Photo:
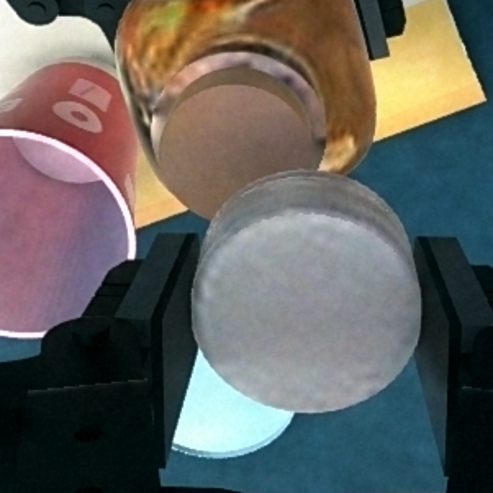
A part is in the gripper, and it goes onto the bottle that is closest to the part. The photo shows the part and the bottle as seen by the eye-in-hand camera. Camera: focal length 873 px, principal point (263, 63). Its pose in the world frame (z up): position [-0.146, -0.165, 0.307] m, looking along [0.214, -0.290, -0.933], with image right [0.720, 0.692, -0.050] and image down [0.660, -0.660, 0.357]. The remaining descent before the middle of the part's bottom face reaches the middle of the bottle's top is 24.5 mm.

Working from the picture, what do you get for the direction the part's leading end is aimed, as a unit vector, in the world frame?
[0.05, -0.05, -1.00]

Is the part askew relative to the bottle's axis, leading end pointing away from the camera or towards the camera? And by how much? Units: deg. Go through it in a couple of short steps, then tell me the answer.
Leading end at (306, 265)
10 mm back along its center line: (305, 295)
If it were straight, that would be at (305, 299)
The difference has a component of 3.4 px towards the camera
At about 4.86 px/mm, that's 3.4 / 4.86 = 0.7 mm
Its back end leans asin(0.7 / 10) = 4° that way, so its leading end points away from the camera
Answer: 4° away

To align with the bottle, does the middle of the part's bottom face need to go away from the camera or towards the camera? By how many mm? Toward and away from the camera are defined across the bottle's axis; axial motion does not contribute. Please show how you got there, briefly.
Leading end at (306, 265), bottle at (235, 157)
Gap along the axis ≈ 24.5 mm
Pushed straight on, it lands at (306, 198)
Its miss has a component of 34.9 px away from the camera
Scale that way ≈ 4.26 px/mm
Offset = 34.9 / 4.26 = 8.2 mm
Answer: 8.2 mm towards

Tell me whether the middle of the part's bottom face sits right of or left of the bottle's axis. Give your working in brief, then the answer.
Leading end at (306, 265), bottle at (235, 157)
Gap along the axis ≈ 24.5 mm
Pushed straight on, it lands at (306, 198)
Its miss has a component of 74.4 px right
Scale that way ≈ 4.81 px/mm
Offset = 74.4 / 4.81 = 15.5 mm
Answer: right

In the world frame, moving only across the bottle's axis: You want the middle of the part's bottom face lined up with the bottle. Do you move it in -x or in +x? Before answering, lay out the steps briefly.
Move right ≈ -15.5 mm, along [0.77, 0.64, 0.00]
Move away from the camera ≈ -8.2 mm, along [0.64, -0.77, 0.00]
x: -15.5 × 0.77 + -8.2 × 0.64 = -17.2 mm
Answer: -x

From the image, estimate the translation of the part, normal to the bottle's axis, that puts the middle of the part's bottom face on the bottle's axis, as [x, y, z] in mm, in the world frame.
[-17.1, -3.5, 0.0]

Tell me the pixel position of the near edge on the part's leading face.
(316, 169)
